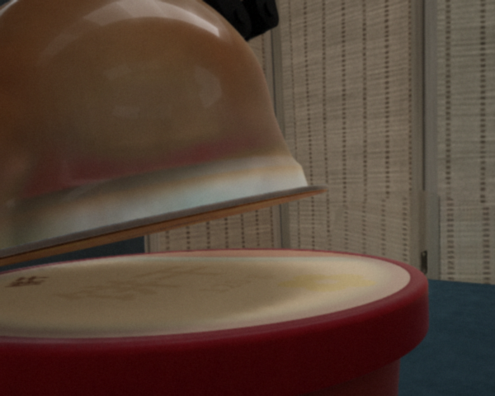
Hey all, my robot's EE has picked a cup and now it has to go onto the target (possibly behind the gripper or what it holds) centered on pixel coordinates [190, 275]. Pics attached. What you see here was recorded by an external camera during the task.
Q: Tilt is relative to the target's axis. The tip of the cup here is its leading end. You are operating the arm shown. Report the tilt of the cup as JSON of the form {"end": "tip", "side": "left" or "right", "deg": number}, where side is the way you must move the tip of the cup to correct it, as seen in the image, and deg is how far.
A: {"end": "tip", "side": "left", "deg": 11}
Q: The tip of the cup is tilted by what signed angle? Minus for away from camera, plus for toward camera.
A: +5°
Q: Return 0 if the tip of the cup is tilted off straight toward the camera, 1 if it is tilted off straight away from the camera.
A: 0
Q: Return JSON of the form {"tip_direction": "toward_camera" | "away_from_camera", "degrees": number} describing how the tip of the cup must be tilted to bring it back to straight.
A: {"tip_direction": "away_from_camera", "degrees": 5}
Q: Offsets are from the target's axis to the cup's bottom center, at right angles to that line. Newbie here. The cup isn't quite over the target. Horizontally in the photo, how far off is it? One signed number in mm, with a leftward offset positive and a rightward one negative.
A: +13.2 mm
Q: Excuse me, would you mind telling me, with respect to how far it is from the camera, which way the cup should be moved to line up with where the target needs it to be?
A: Farther from the camera
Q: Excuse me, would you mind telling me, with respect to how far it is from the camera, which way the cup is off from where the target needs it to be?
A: Too near the camera
